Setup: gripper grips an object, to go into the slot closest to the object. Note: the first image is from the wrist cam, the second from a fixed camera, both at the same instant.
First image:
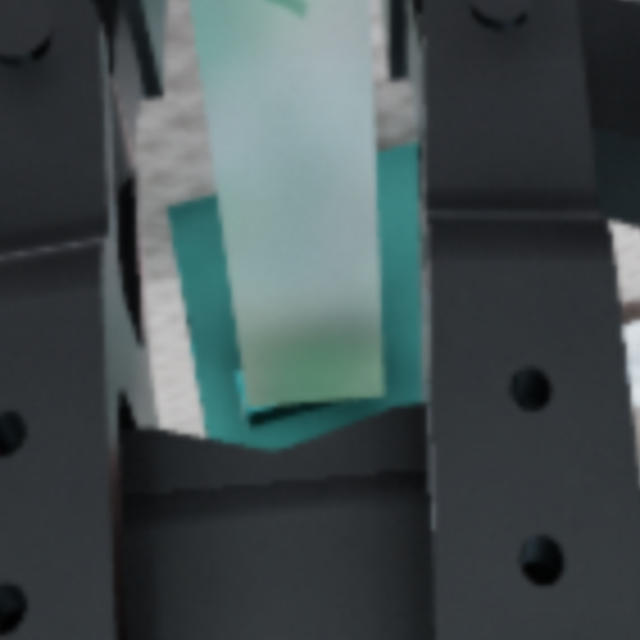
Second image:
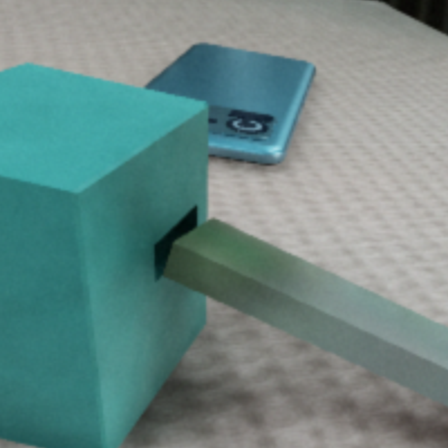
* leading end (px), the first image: [314, 377]
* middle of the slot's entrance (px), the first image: [308, 381]
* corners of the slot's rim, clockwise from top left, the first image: [234, 372], [368, 335], [381, 390], [245, 429]
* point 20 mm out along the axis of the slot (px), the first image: [304, 347]
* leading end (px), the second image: [188, 244]
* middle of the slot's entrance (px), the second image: [177, 240]
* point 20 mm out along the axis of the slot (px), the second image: [267, 261]
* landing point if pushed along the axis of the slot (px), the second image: [175, 241]
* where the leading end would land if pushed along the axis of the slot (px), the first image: [315, 382]

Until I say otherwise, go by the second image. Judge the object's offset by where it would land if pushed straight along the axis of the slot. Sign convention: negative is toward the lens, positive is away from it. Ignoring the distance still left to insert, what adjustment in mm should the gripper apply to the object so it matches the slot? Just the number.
1

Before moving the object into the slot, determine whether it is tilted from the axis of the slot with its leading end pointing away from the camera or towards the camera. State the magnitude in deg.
towards, 5°

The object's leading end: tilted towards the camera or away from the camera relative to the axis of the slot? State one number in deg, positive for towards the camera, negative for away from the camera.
5

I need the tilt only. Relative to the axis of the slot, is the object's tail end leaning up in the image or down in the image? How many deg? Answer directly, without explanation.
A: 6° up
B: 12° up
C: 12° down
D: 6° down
C

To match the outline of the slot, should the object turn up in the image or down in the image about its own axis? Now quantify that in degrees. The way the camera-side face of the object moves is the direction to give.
down, 10°
